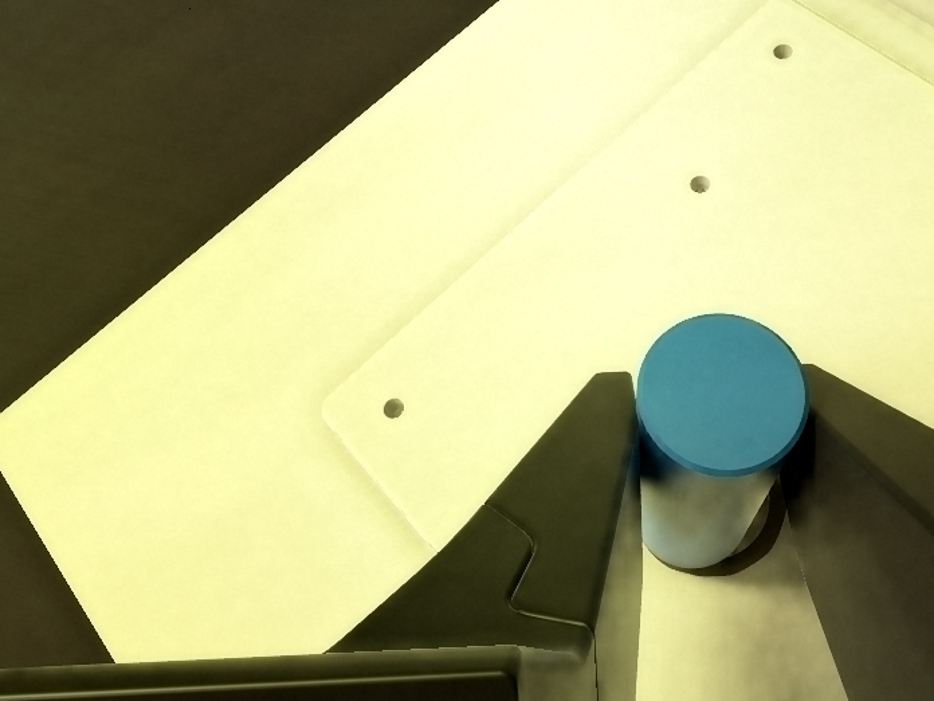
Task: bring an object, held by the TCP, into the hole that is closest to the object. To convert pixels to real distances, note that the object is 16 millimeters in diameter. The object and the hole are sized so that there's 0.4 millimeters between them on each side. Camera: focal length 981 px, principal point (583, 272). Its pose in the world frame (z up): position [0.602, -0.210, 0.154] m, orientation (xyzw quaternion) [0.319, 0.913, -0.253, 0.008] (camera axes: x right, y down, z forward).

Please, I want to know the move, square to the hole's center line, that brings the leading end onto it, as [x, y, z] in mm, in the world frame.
[-3.3, -0.3, 0.0]
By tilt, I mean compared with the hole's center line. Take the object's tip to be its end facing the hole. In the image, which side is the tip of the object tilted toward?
Left
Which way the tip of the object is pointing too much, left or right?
It points too much to the left.
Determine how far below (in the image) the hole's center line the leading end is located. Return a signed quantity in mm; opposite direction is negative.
2
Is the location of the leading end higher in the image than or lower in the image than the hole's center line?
lower
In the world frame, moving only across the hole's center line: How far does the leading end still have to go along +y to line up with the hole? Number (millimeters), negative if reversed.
0
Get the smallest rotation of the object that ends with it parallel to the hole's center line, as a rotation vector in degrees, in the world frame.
[6, 6, 0]
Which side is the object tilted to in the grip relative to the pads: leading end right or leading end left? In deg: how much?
0°
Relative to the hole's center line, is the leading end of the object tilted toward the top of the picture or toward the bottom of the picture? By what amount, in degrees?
up, 1°
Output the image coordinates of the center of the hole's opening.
(707, 498)
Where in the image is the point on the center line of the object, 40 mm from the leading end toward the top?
(714, 420)
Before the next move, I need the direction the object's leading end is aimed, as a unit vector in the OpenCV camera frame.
[0.03, 0.44, 0.90]
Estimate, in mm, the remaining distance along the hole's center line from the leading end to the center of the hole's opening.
Unclear when looking along the axis: roughly 0 to 13 mm. A look from the side would help.
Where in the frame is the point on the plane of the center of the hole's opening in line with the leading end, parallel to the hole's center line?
(691, 514)
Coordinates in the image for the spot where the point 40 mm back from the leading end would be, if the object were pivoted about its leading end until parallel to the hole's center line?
(657, 412)
